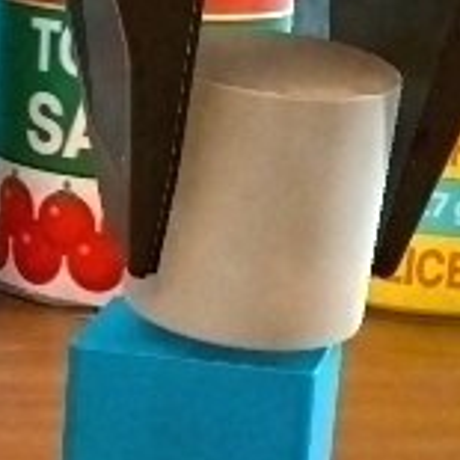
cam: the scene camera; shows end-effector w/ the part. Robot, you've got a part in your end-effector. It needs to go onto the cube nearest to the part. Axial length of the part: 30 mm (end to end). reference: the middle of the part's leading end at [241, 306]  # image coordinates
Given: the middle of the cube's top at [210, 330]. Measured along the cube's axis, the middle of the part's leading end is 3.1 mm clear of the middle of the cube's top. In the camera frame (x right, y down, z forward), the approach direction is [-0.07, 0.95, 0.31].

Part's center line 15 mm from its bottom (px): [259, 185]
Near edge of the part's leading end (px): [237, 349]
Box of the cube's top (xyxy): [64, 291, 345, 373]
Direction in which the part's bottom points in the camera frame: [-0.12, 0.90, 0.43]
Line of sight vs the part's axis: 70°
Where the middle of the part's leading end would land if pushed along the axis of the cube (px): [239, 332]
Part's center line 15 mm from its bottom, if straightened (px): [252, 180]
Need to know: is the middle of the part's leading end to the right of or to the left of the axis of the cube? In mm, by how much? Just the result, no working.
Right, 3 mm
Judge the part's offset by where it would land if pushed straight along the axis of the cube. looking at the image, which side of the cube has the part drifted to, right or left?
right
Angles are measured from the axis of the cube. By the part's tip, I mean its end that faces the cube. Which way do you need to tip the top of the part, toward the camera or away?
away
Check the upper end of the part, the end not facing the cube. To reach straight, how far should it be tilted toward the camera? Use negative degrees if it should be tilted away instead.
-7°
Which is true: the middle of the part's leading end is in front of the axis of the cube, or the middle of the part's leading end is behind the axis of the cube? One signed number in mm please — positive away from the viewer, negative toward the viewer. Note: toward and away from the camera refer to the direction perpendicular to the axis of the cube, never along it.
0
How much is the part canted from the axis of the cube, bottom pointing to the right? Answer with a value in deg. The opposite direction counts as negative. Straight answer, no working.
-3
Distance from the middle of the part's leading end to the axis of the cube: 3 mm
